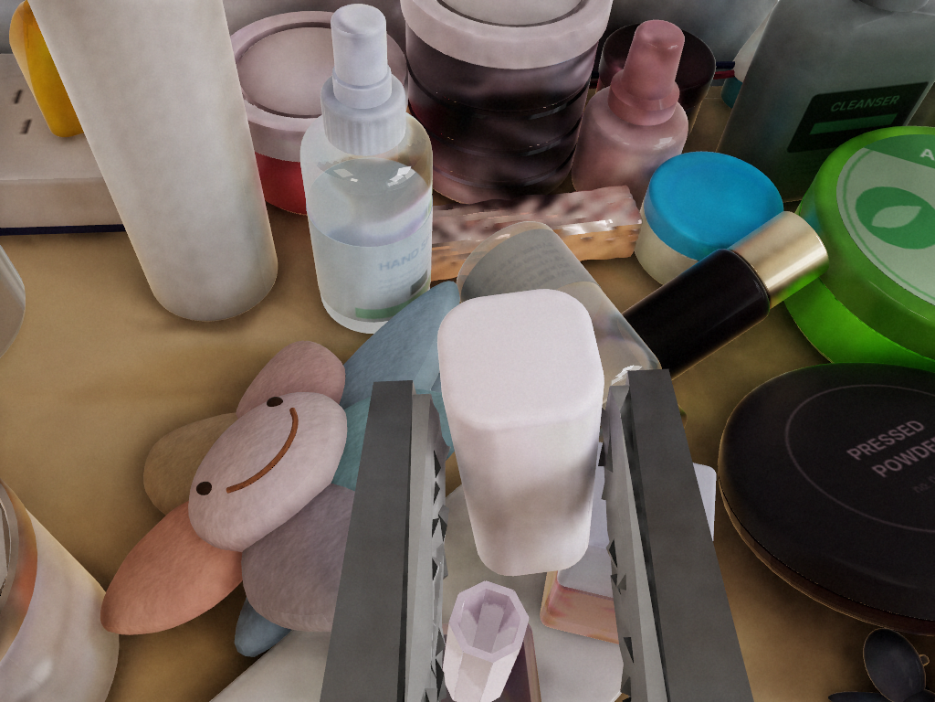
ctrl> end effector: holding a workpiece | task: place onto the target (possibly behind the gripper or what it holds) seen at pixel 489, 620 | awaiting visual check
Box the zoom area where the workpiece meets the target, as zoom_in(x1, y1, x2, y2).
zoom_in(310, 232, 780, 702)
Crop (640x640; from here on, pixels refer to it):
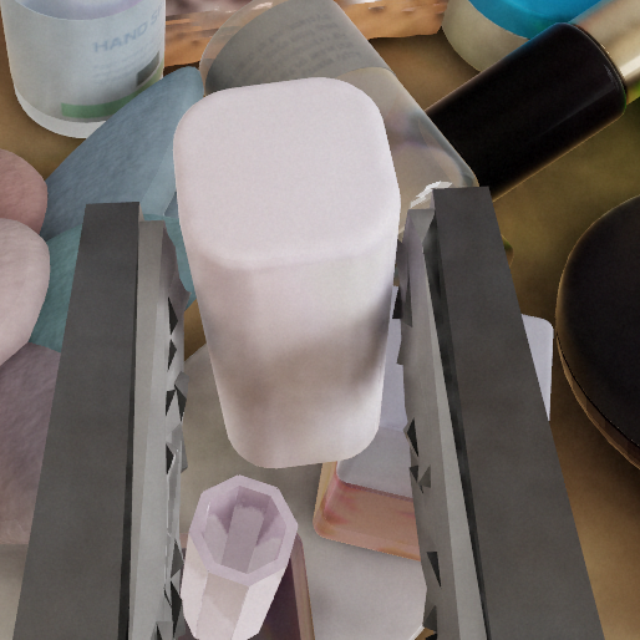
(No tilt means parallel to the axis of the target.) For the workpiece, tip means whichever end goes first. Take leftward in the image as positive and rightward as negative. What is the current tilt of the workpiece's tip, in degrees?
-7.8°
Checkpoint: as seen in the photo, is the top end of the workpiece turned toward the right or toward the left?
left
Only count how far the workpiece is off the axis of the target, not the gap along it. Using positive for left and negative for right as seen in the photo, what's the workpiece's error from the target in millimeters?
-1.8 mm
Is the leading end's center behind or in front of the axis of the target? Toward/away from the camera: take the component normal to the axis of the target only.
behind
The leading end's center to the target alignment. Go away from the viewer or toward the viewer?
toward
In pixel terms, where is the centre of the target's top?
(243, 529)
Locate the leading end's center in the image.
(298, 391)
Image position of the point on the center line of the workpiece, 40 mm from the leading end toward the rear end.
(284, 187)
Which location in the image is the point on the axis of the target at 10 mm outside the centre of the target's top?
(250, 505)
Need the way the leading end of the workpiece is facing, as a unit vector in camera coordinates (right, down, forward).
[0.09, 0.56, 0.82]
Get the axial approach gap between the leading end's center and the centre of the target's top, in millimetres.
35.0 mm
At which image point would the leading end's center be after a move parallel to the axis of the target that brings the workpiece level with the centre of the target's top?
(267, 496)
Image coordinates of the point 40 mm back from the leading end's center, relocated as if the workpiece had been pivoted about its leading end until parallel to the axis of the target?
(360, 183)
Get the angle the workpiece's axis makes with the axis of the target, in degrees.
8.3°
